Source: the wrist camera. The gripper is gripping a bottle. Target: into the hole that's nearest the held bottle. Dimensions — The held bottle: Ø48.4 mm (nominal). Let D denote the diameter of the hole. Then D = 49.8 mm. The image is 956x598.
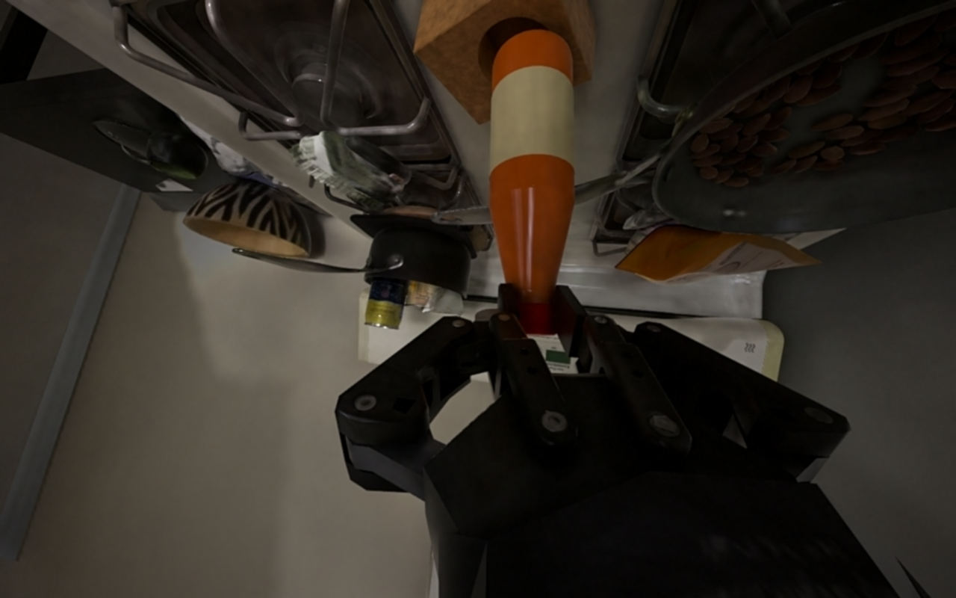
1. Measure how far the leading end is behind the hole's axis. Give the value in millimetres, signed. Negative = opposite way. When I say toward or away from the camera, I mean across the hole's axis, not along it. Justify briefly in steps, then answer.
Leading end at (531, 64), hole at (517, 59)
Gap along the axis ≈ 4.0 mm
Pushed straight in, it lands at (532, 59)
Its miss has a component of 1.7 px toward the viewer
Scale that way ≈ 1.51 px/mm
Offset = 1.7 / 1.51 = 1.1 mm
Answer: -1.1
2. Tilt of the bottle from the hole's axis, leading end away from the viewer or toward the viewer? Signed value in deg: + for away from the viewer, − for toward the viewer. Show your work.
Leading end at (531, 64)
50 mm back along its center line: (531, 139)
If it were straight, that would be at (522, 137)
The difference has a component of 1.6 px away from the viewer
At about 1.17 px/mm, that's 1.6 / 1.17 = 1.4 mm
Its tail end leans asin(1.4 / 50) = 2° that way, so its leading end points toward the viewer
Answer: -2
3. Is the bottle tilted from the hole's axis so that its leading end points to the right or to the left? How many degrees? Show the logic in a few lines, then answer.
Leading end at (531, 64)
50 mm back along its center line: (531, 139)
If it were straight, that would be at (522, 137)
The difference has a component of 9.1 px to the right
At about 1.7 px/mm, that's 9.1 / 1.7 = 5.4 mm
Its tail end leans asin(5.4 / 50) = 6° that way, so its leading end points to the left
Answer: Left, 6°
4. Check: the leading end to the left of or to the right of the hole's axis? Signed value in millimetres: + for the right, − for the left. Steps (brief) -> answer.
Leading end at (531, 64), hole at (517, 59)
Gap along the axis ≈ 4.0 mm
Pushed straight in, it lands at (532, 59)
Its miss has a component of 14.7 px to the right
Scale that way ≈ 1.62 px/mm
Offset = 14.7 / 1.62 = 9.1 mm
Answer: 9.1
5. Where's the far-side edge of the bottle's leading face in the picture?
(526, 94)
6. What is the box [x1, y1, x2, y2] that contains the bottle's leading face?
[494, 27, 570, 94]
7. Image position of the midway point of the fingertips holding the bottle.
(530, 300)
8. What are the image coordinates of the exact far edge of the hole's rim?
(514, 92)
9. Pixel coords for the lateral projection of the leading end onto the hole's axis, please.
(516, 65)
